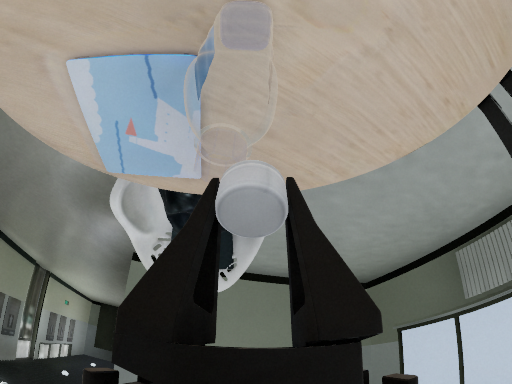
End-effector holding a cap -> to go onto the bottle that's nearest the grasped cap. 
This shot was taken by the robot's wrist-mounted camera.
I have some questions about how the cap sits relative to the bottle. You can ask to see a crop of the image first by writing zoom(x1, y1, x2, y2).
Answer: zoom(170, 90, 340, 260)
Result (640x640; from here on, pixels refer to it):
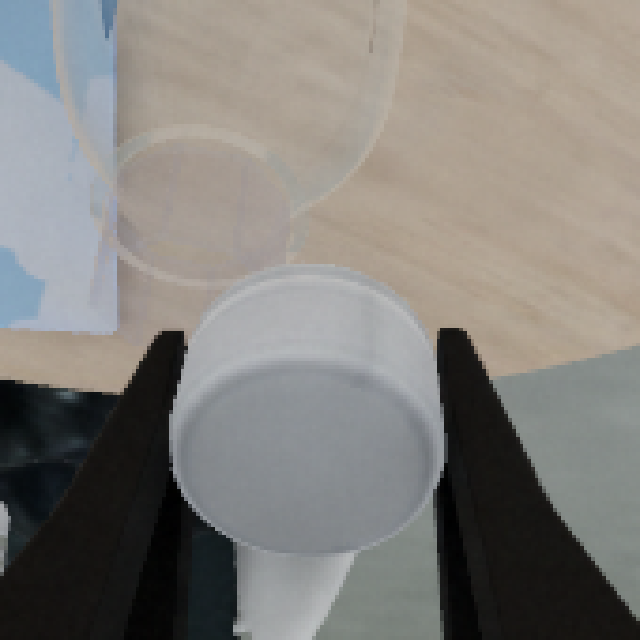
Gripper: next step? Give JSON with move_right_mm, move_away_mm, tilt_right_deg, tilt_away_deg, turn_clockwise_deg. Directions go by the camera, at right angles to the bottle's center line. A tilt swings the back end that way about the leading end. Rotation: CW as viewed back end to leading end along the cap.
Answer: {"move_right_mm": -17.9, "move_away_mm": -0.9, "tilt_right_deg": 2, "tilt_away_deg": 20, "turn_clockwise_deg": 0}
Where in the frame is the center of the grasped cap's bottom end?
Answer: (311, 361)
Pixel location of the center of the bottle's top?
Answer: (183, 300)
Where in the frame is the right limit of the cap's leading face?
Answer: (428, 375)
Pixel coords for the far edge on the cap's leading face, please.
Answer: (297, 450)
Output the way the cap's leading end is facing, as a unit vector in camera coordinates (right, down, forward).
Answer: [0.02, -0.59, 0.81]
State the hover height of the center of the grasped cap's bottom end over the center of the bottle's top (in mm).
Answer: 7.2 mm
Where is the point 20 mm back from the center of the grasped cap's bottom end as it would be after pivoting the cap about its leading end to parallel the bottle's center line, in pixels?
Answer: (304, 495)
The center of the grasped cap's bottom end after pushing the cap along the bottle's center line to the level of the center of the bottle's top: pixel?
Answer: (313, 318)
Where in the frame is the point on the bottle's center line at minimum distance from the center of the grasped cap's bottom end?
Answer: (176, 343)
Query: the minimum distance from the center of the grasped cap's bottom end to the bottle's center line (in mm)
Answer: 17.9 mm
